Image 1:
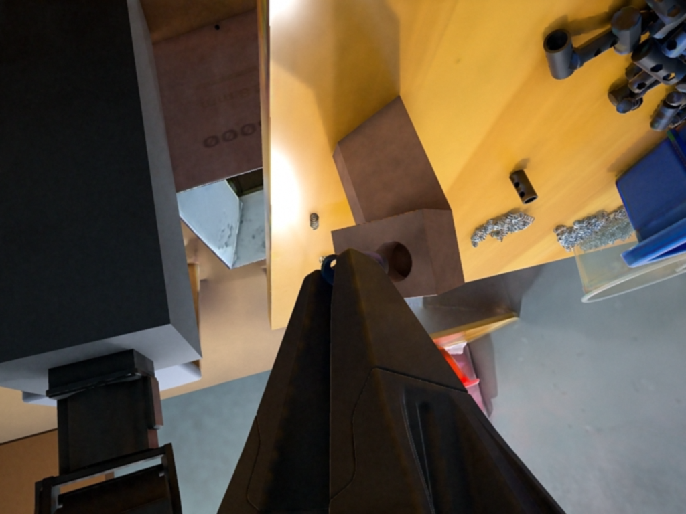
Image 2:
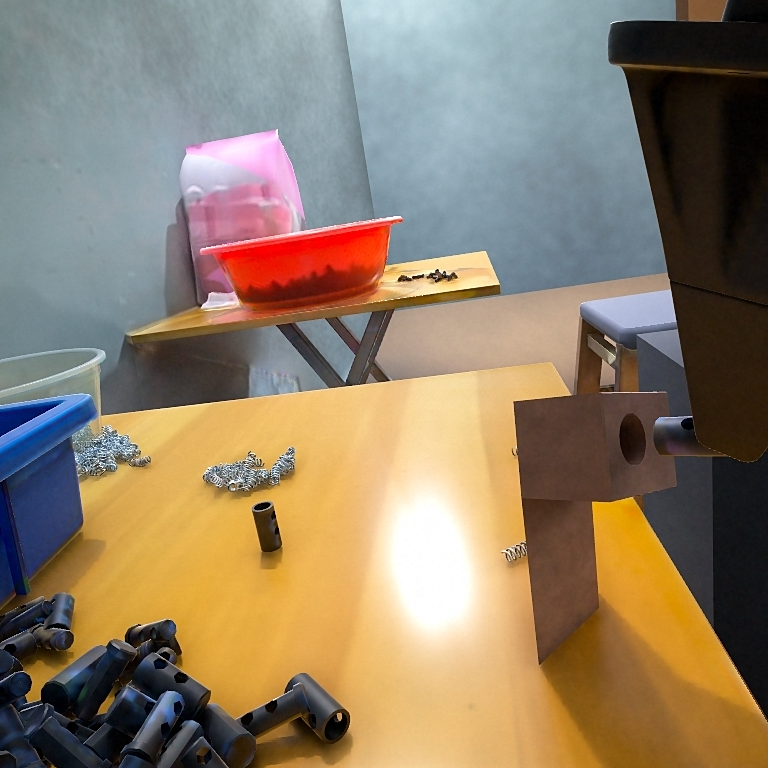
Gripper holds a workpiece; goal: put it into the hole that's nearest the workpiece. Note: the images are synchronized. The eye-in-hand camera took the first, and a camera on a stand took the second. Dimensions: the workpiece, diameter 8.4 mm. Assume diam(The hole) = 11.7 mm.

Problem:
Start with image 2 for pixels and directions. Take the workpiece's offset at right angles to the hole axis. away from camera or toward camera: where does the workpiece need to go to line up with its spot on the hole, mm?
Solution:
toward camera, 2.5 mm

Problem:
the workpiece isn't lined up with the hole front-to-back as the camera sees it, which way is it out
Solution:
back, away from the camera

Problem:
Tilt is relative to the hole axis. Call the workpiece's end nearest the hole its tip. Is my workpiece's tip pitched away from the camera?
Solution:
No.
